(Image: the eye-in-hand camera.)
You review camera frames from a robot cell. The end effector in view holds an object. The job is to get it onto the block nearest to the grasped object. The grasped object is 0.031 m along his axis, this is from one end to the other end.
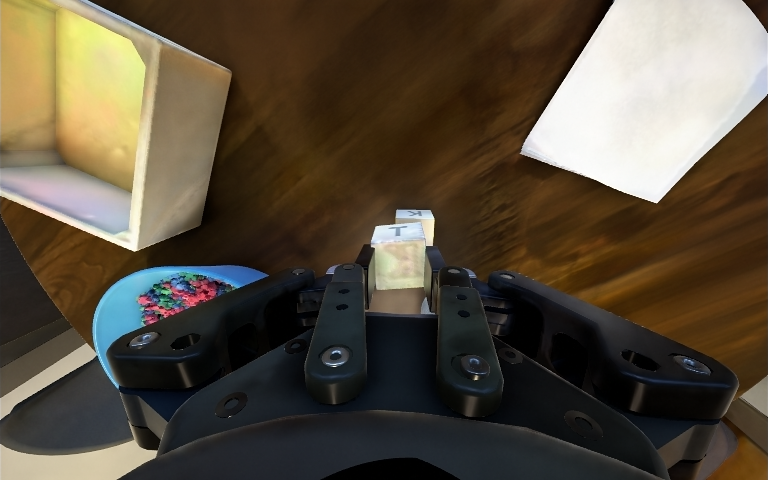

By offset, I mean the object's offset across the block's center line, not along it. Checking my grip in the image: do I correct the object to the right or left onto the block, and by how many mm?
Right, 10.5 mm
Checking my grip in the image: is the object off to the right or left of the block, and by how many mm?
Left, 10.5 mm
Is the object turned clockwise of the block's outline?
No.
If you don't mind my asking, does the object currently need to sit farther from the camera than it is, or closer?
farther
